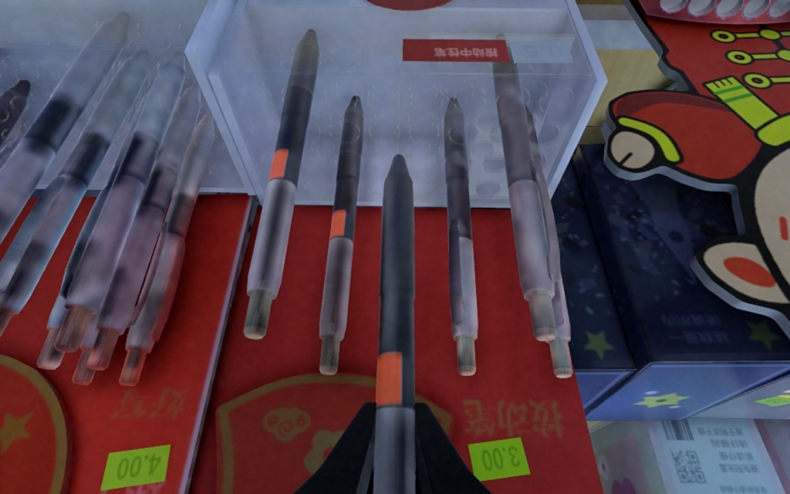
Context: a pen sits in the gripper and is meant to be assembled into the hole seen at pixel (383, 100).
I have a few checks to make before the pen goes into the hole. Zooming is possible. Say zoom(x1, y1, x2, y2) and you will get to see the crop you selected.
zoom(280, 50, 480, 250)
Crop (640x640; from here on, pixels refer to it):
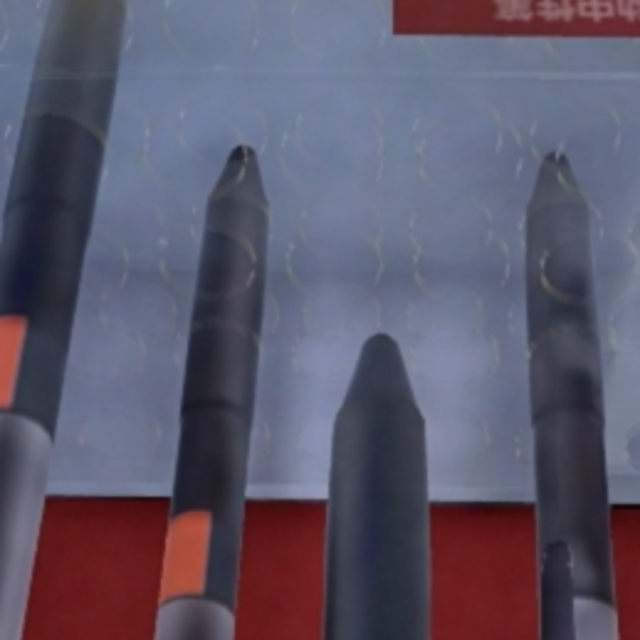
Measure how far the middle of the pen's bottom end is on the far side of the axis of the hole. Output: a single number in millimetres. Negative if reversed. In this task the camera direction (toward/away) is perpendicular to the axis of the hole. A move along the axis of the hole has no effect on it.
+2.9
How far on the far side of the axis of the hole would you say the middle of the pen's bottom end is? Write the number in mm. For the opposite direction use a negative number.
+2.9
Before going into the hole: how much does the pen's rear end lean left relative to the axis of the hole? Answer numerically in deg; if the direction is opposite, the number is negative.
0
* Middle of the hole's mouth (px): x=332, y=159
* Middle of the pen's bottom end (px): x=380, y=340
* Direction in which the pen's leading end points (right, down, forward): [0.02, -0.83, 0.56]
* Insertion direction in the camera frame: [0.01, -0.83, 0.56]
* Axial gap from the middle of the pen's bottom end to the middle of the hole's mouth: 28.6 mm
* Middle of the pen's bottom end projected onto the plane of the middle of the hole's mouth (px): x=382, y=180
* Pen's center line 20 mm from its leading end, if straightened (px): x=379, y=472
